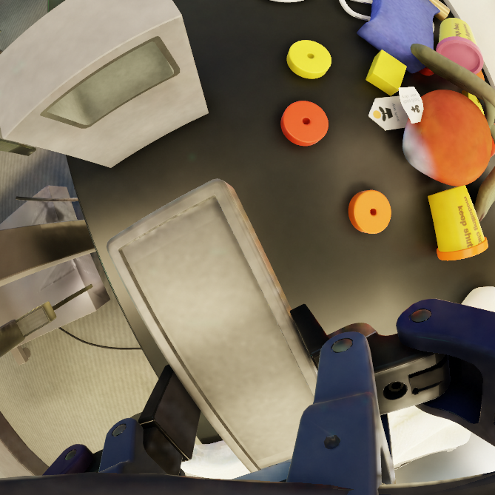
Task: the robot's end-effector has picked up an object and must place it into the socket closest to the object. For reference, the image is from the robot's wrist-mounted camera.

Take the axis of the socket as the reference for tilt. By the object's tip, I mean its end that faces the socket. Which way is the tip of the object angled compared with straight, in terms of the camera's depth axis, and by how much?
Away from the camera, 2.1°
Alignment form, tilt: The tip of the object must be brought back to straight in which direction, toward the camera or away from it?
The tip must be brought back 2.1° toward the camera.
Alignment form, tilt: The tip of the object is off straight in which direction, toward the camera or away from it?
The tip is off straight by 2.1° away from the camera.
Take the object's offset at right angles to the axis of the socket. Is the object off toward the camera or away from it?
toward
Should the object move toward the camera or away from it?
away
